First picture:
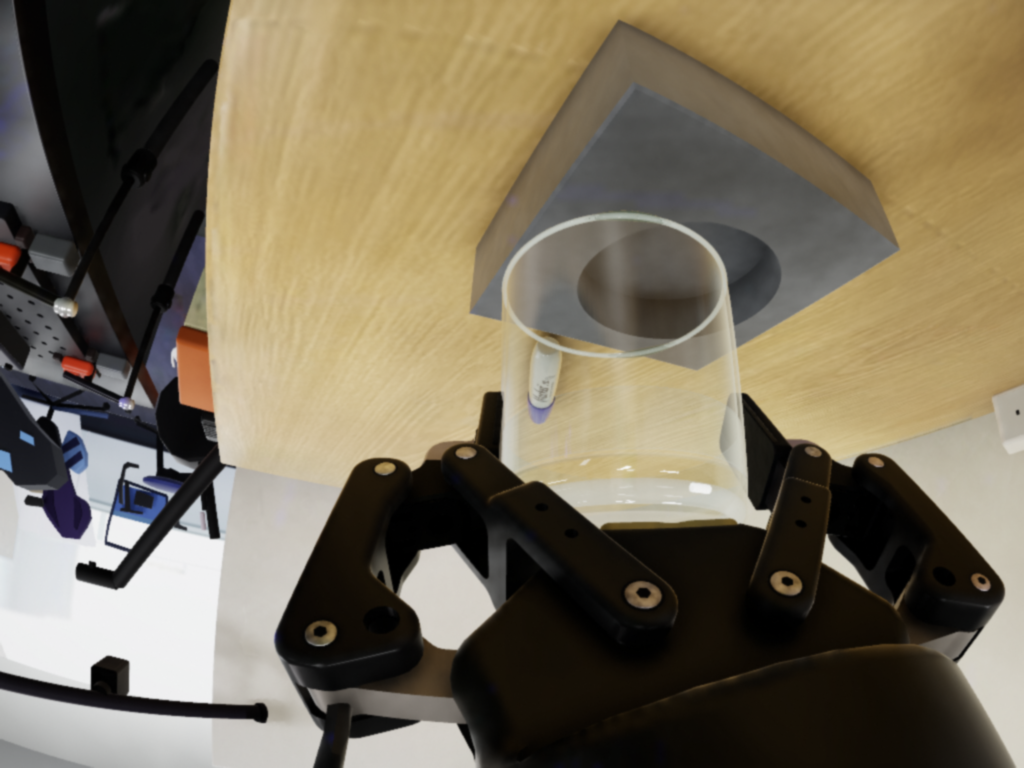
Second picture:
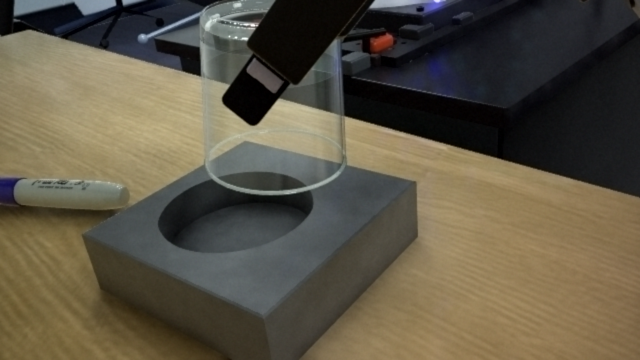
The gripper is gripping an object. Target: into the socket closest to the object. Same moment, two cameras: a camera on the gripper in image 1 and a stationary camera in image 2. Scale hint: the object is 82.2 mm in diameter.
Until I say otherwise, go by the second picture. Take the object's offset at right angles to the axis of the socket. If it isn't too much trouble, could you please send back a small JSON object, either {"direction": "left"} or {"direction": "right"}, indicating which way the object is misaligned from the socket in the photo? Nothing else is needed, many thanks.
{"direction": "right"}

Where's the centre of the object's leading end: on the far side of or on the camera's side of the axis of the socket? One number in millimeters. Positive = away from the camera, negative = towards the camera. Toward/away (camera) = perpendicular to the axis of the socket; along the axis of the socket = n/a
22.0

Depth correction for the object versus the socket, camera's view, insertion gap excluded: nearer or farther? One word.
nearer

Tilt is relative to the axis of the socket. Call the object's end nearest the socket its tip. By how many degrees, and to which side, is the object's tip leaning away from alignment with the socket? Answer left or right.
5.6 degrees, left

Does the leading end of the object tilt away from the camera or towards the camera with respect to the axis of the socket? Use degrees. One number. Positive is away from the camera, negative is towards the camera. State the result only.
1.5

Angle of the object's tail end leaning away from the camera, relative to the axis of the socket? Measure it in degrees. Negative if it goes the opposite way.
-1.5
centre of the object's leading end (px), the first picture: (616, 293)
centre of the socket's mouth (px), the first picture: (681, 290)
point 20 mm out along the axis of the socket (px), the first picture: (686, 332)
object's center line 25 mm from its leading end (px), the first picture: (619, 351)
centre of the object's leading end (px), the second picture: (276, 161)
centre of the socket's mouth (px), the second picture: (236, 208)
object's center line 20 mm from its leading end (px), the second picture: (274, 130)
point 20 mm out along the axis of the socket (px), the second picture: (230, 176)
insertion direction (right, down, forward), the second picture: [0.10, 0.88, 0.47]
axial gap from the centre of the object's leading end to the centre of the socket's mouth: 13.7 mm
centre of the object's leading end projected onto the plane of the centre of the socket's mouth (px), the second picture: (279, 182)
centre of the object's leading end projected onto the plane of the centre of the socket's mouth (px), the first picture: (614, 262)

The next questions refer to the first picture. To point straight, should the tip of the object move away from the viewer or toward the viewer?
toward
